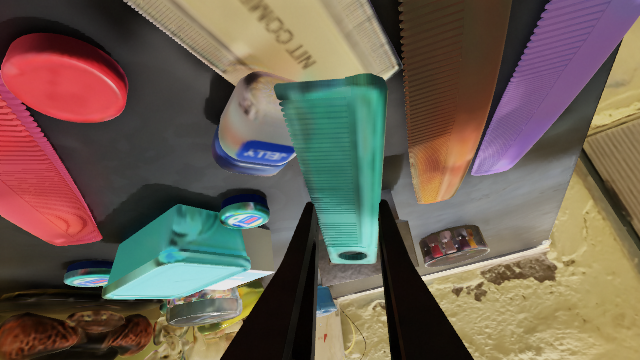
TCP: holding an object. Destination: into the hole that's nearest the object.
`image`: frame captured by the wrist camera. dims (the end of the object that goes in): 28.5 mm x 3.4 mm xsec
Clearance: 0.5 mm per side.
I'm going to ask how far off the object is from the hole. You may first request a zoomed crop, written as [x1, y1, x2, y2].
[230, 110, 480, 360]
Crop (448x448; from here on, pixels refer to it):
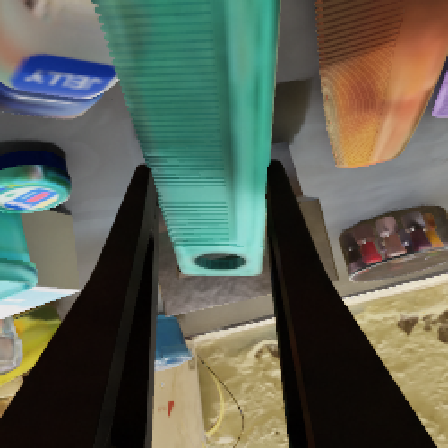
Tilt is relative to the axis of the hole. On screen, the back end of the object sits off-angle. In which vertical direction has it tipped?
Up
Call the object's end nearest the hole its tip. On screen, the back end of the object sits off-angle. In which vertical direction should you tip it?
Down
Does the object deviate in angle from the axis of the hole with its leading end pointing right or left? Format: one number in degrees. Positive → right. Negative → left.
+4
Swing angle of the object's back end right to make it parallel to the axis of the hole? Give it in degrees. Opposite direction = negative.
+4
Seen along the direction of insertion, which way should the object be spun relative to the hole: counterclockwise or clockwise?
It should be spun counterclockwise.
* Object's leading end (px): (221, 271)
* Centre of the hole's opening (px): (213, 265)
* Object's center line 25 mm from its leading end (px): (218, 247)
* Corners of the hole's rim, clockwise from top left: (174, 267), (250, 251), (252, 263), (177, 279)
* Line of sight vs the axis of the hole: 8°
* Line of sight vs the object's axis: 17°
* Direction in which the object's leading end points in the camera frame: [0.14, 0.52, 0.84]
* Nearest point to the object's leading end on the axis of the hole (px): (214, 272)
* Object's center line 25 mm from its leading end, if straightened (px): (224, 283)
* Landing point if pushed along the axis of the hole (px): (220, 264)
